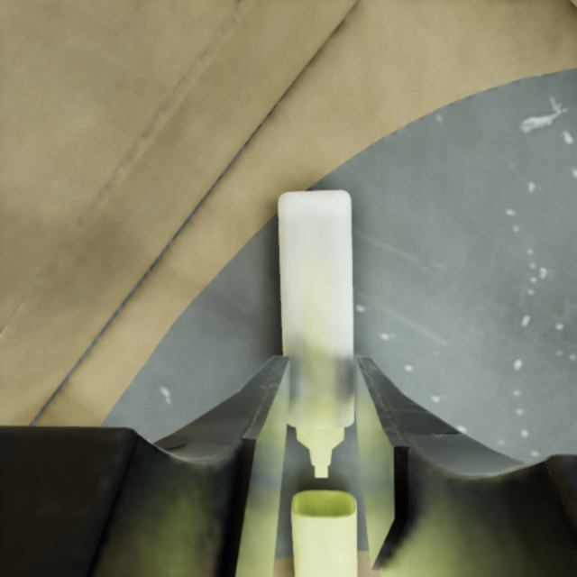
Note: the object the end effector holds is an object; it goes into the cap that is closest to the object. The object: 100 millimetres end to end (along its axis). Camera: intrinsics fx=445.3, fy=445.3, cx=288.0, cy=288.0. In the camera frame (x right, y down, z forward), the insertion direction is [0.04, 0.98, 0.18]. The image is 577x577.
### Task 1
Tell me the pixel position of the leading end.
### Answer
(321, 476)

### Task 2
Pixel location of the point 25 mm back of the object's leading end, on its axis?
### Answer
(319, 412)

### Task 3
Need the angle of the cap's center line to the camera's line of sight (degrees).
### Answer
54

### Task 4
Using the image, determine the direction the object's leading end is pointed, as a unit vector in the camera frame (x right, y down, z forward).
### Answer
[0.04, 0.98, 0.20]

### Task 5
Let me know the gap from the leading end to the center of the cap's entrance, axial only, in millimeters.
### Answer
11.8

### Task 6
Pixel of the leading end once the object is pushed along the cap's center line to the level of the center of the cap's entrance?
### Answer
(322, 506)

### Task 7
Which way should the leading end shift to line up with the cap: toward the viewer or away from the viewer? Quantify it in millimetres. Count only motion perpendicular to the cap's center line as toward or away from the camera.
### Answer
1.6 mm away

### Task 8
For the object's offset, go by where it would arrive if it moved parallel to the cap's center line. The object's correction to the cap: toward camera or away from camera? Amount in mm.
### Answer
Away from camera, 1.6 mm.

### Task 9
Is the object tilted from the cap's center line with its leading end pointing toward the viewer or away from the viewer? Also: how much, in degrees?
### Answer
1 deg away
